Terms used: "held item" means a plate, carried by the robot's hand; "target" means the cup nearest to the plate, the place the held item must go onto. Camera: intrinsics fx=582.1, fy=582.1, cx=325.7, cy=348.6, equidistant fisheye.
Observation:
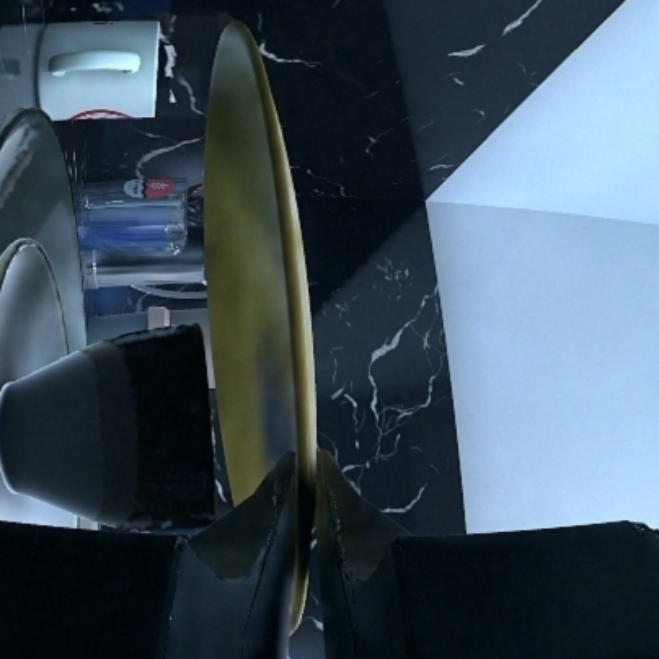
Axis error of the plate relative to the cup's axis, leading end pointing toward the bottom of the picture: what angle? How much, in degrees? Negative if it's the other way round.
3
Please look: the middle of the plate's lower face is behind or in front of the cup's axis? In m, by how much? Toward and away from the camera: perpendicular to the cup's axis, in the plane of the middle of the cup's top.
Hard to tell from this view: probably between 0.0020 m in front and 0.0220 m behind. A closer look or another angle would help.
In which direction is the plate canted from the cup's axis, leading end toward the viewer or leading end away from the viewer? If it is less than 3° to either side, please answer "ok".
ok
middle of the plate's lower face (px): (229, 331)
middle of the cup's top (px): (204, 428)
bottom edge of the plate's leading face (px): (263, 612)
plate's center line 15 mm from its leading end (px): (268, 327)
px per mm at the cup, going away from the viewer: 0.3
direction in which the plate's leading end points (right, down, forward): [-0.96, 0.09, -0.26]
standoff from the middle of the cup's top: 0.0118 m
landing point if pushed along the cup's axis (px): (198, 332)
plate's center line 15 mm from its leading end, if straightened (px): (268, 329)
